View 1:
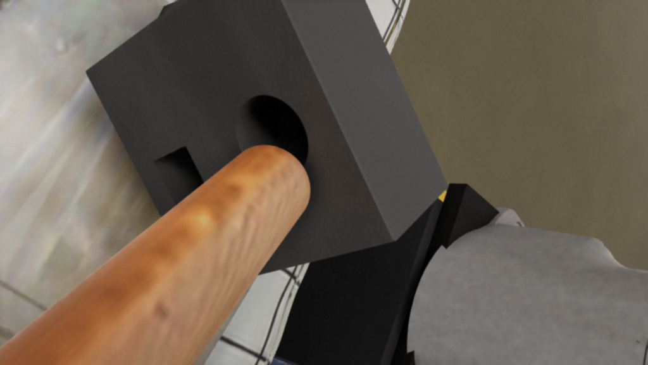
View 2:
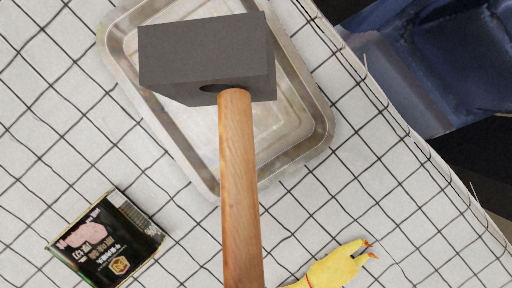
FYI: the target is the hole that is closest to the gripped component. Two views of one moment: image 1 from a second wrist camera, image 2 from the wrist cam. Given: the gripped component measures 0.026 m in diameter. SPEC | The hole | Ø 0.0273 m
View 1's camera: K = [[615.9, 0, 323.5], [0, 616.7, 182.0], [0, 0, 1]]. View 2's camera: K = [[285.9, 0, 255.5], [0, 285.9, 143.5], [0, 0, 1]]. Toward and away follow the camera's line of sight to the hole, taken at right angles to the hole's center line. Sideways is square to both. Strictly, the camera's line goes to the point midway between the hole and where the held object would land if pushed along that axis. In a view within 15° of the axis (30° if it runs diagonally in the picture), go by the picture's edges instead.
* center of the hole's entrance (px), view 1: [270, 138]
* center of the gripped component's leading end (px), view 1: [270, 185]
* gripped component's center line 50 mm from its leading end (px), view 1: [201, 257]
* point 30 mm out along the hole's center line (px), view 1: [206, 172]
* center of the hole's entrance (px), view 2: [217, 88]
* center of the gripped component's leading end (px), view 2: [234, 96]
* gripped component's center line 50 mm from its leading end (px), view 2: [237, 157]
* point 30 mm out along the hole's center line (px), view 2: [218, 127]
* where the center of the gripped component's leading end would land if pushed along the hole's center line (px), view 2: [233, 87]
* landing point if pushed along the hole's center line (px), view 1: [282, 177]

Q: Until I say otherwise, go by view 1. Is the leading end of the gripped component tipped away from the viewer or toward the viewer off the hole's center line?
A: away

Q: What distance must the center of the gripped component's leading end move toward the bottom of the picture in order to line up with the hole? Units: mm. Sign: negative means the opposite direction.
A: -12.1
